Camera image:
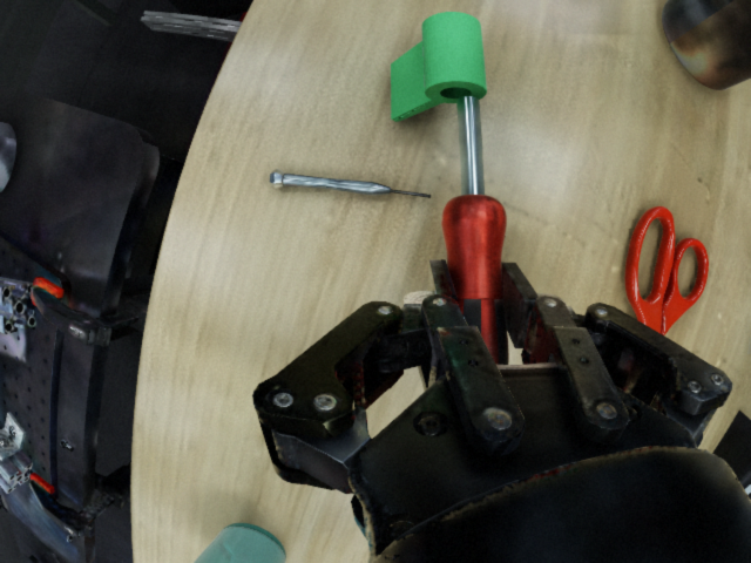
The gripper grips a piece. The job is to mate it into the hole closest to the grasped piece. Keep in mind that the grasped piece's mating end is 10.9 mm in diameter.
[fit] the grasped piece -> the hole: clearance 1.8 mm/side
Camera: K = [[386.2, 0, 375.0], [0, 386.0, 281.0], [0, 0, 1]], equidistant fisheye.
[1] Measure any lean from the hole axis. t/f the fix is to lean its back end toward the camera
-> false

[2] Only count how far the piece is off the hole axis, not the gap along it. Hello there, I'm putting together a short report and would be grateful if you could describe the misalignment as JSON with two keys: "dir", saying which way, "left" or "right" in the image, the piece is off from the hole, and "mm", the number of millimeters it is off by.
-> {"dir": "right", "mm": 5.5}

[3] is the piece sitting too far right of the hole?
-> yes

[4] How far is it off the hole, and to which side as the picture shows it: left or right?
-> 5.5 mm to the right

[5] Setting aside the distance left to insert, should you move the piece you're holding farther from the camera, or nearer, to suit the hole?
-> Nearer
